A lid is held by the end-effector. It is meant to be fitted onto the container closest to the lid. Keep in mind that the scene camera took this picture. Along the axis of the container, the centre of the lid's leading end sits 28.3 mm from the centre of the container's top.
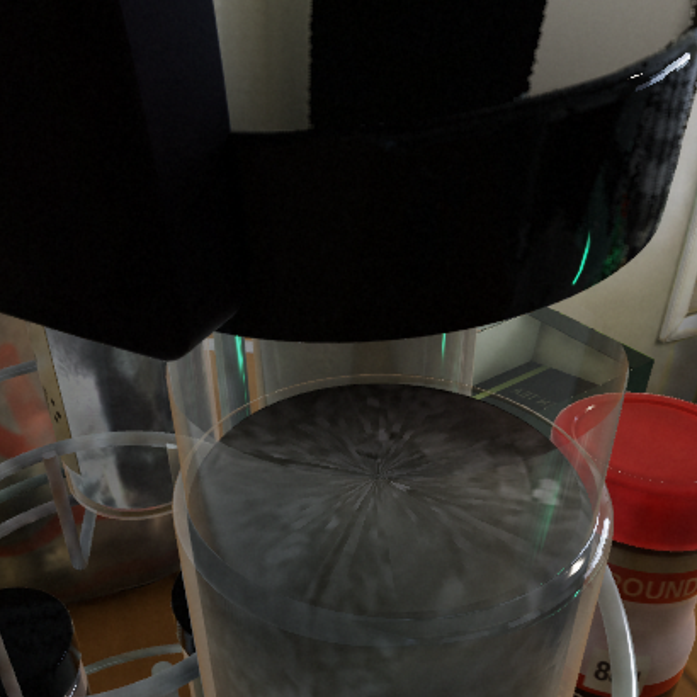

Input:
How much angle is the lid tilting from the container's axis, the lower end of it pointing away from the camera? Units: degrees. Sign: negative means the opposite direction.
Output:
7
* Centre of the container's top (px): [378, 471]
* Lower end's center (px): [350, 194]
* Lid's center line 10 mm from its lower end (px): [349, 64]
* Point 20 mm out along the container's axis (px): [382, 288]
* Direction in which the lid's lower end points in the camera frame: [0.14, 0.76, 0.63]
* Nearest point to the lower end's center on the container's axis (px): [384, 193]
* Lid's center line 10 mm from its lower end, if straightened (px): [350, 61]
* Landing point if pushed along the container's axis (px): [351, 469]
